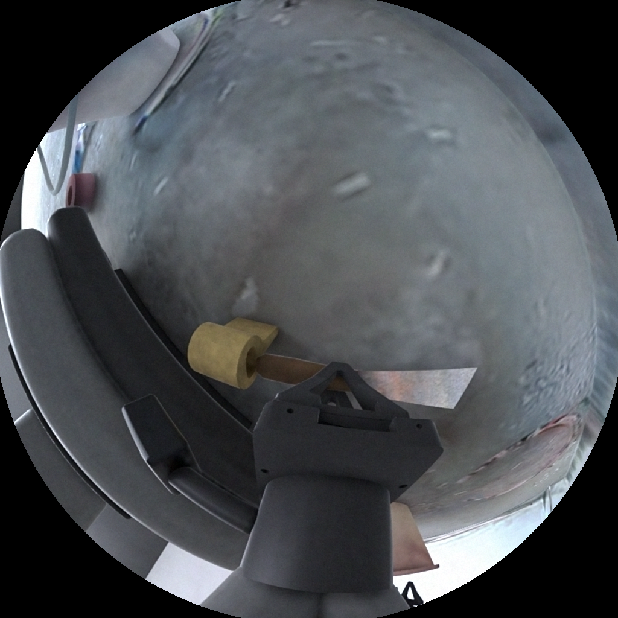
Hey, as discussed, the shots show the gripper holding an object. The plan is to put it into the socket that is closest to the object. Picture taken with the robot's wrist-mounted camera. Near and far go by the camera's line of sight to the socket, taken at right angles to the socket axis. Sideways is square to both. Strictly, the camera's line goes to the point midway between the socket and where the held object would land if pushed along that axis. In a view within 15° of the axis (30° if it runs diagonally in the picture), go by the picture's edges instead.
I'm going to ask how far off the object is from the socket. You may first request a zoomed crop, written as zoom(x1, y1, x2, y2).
zoom(230, 310, 330, 410)
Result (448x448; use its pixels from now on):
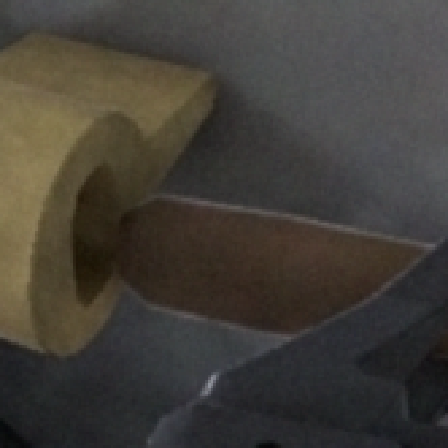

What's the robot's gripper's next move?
Tilt the object's back end 4 degrees down in the image and 4 degrees towards the camera, pivoting on its leading end. Shift the object 12.2 mm towards the camera. Then push it straight in.

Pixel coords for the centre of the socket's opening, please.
(95, 236)

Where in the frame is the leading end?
(123, 245)

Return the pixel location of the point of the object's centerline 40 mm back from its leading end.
(341, 287)

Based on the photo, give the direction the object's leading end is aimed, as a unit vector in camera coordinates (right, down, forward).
[-0.98, -0.15, 0.10]

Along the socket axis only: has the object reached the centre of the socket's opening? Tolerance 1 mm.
yes

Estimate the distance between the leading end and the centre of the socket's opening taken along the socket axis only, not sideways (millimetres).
0.8 mm

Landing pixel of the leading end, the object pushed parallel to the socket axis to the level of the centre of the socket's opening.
(120, 244)

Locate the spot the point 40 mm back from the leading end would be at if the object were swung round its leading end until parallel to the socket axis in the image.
(336, 303)

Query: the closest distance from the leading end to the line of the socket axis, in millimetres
12.2 mm

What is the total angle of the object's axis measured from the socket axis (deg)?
6 degrees
